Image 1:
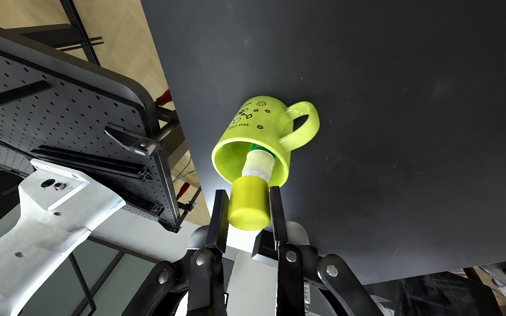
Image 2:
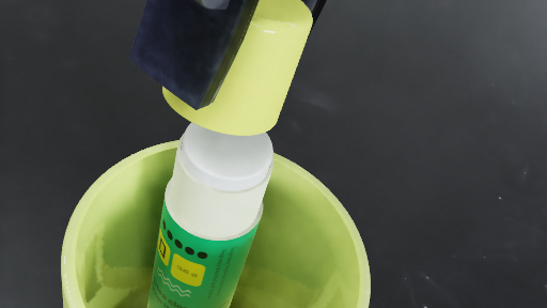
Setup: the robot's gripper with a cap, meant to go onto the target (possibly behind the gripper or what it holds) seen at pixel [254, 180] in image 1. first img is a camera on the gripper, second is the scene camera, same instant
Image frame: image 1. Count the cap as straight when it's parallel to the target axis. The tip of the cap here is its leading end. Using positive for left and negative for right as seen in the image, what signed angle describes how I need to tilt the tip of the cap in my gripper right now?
-12.8°
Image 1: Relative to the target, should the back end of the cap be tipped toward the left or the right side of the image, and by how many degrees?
Toward the left side, 12.8 degrees
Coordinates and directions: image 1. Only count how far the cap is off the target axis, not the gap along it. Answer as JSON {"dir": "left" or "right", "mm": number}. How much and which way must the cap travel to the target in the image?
{"dir": "right", "mm": 1.7}
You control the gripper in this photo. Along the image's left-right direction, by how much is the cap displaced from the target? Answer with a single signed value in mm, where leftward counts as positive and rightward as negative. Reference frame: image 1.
+1.7 mm
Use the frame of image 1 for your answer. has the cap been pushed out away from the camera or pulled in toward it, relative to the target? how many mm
pulled in toward the camera, 4.7 mm
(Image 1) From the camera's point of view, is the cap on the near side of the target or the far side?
The near side.
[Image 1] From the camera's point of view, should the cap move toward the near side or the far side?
Toward the far side.
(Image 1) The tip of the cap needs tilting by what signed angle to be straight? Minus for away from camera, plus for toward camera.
+7.2°
